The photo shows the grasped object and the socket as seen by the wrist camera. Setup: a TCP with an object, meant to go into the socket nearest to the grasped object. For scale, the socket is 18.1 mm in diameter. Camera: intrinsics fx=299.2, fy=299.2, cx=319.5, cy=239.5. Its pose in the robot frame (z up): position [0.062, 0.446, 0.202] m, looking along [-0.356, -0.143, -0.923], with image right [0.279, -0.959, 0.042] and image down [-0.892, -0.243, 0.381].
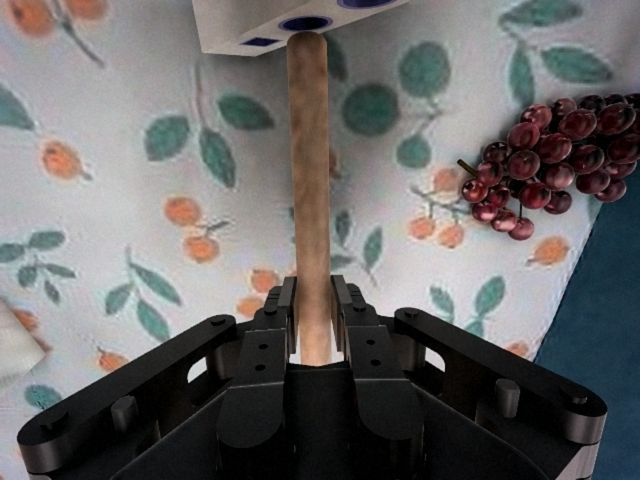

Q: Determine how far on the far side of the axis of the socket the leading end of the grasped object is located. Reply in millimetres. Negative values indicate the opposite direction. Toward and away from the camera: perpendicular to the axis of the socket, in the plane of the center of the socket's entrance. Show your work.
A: Leading end at (306, 34), socket at (305, 24)
Gap along the axis ≈ 2.1 mm
Pushed straight in, it lands at (305, 28)
Its miss has a component of 3.8 px away from the camera
Scale that way ≈ 0.68 px/mm
Offset = 3.8 / 0.68 = 5.6 mm
Answer: 5.6
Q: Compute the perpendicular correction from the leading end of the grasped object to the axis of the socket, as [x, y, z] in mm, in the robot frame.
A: [-0.1, 0.2, 5.6]
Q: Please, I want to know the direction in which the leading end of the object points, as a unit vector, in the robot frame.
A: [0.95, 0.29, -0.14]
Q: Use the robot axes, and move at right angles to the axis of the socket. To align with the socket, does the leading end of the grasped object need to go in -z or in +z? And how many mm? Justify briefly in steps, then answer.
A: Move right ≈ -0.1 mm, along [0.35, -0.94, 0.02]
Move away from the camera ≈ -5.6 mm, along [0.01, -0.02, -1.00]
z: -0.1 × 0.02 + -5.6 × -1.0 = 5.6 mm
Answer: +z, 5.6 mm
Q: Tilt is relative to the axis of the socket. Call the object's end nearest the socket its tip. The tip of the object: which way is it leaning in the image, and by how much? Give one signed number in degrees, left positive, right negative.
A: -3°
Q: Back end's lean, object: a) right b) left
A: b
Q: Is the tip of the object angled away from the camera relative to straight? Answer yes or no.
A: yes
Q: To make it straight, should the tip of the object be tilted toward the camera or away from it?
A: The tip should be tilted 8° toward the camera.
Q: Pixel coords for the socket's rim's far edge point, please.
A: (305, 30)
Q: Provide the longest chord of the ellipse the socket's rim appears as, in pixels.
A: 45 px
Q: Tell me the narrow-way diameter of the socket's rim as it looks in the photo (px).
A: 13 px
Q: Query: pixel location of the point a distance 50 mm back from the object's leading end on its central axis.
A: (310, 157)
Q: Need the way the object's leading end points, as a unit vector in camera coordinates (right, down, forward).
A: [-0.02, -0.97, -0.25]
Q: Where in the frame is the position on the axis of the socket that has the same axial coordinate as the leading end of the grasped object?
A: (306, 30)
